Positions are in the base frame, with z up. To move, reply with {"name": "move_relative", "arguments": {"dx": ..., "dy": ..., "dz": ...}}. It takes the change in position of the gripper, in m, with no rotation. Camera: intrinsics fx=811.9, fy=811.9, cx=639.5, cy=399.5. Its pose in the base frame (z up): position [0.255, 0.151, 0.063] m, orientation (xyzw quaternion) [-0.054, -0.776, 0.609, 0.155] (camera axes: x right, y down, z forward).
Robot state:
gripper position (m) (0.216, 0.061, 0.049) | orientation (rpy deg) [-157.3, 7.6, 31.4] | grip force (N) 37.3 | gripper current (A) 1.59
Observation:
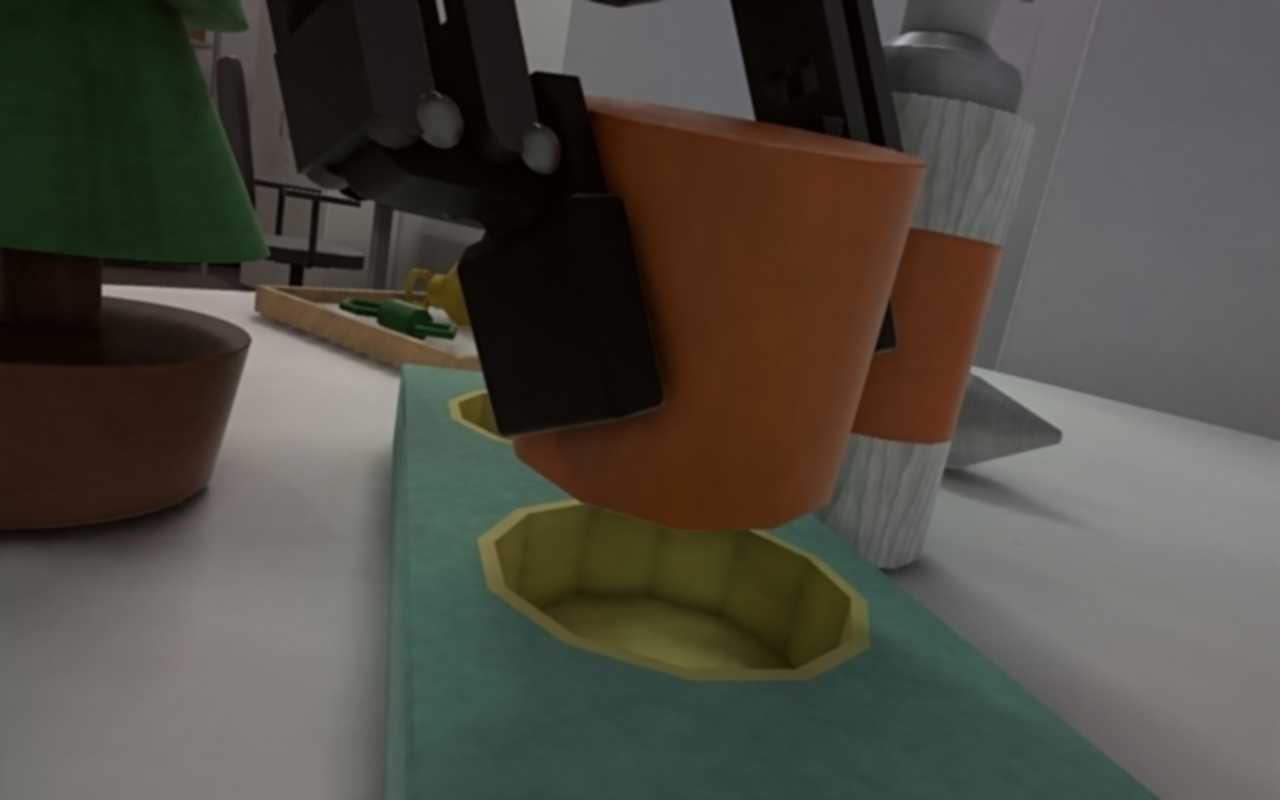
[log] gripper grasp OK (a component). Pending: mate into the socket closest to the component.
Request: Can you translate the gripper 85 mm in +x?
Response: {"name": "move_relative", "arguments": {"dx": 0.085, "dy": 0.000, "dz": 0.000}}

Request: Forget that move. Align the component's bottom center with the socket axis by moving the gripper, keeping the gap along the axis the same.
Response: {"name": "move_relative", "arguments": {"dx": -0.002, "dy": 0.005, "dz": 0.000}}
